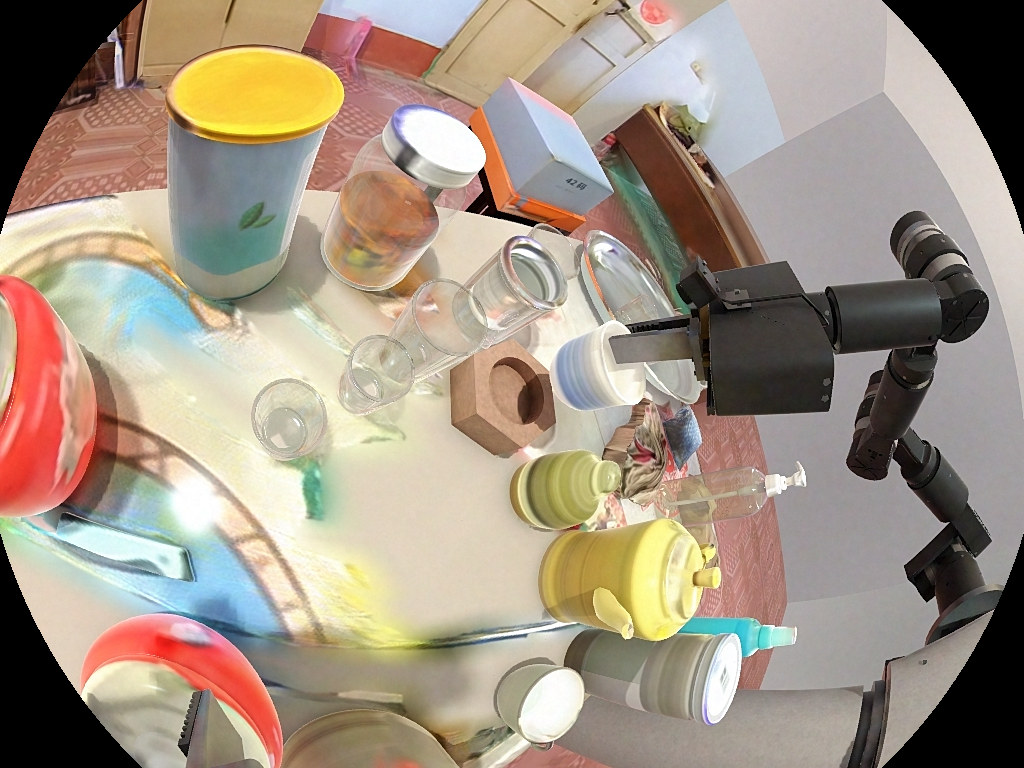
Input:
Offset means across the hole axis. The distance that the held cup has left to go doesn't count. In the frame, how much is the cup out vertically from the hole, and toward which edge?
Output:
8.7 mm, toward the bottom edge
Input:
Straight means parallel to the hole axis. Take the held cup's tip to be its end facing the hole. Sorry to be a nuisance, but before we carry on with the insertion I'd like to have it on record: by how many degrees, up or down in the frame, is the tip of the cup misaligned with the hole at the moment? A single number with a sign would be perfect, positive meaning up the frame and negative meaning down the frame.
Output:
+5°
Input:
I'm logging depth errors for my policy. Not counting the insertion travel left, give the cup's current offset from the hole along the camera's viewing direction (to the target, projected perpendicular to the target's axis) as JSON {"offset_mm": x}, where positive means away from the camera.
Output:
{"offset_mm": 9.9}
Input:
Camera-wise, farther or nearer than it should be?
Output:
Farther
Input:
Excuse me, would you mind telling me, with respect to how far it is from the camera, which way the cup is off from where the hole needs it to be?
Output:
Too far from the camera
